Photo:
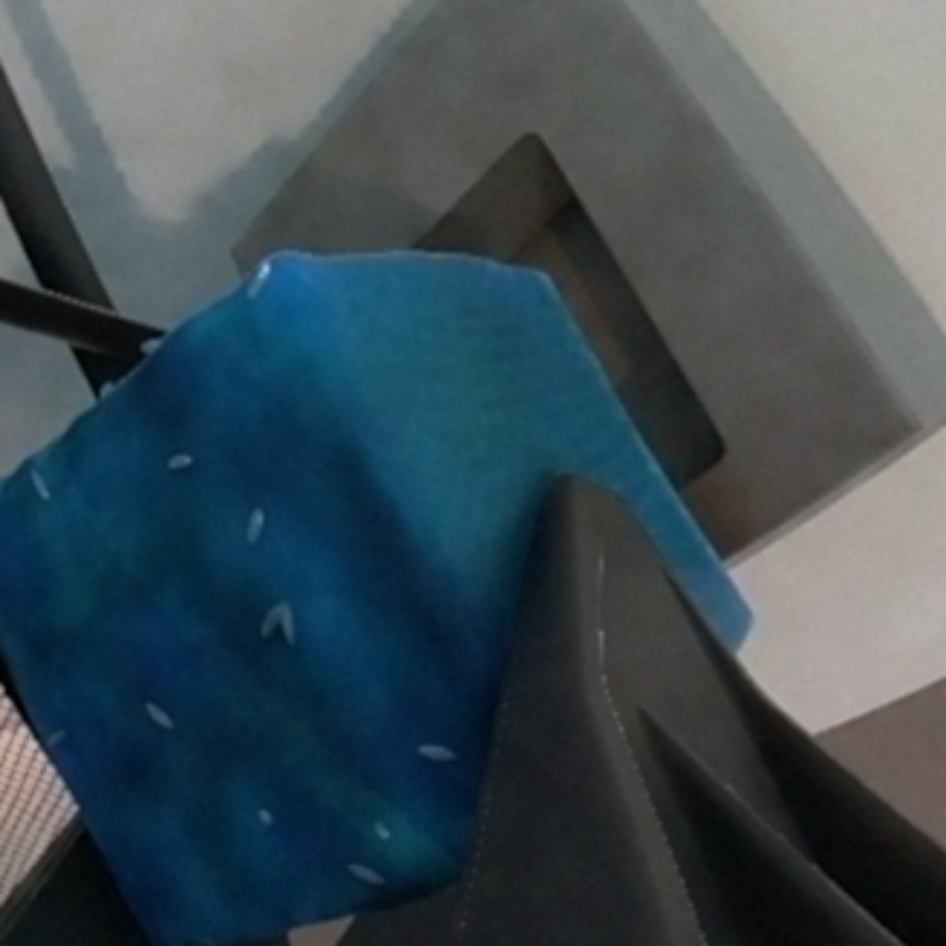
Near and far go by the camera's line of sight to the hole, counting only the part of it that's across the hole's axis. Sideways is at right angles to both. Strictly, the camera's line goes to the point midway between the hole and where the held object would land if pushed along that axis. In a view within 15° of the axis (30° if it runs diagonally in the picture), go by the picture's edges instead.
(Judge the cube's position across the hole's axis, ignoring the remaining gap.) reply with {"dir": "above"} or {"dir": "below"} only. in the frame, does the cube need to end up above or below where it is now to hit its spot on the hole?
{"dir": "above"}
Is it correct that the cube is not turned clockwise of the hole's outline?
No
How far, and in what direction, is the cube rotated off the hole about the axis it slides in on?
3 degrees clockwise
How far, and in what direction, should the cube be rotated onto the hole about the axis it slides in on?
3 degrees counterclockwise
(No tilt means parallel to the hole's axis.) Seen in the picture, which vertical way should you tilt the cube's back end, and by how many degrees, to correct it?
Up, 3°
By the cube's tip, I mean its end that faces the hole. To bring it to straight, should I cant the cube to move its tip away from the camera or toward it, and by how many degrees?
Tip toward the camera, 14°
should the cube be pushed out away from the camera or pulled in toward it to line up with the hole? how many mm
pushed out away from the camera, 6 mm
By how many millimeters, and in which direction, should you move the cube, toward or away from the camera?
6 mm away from the camera
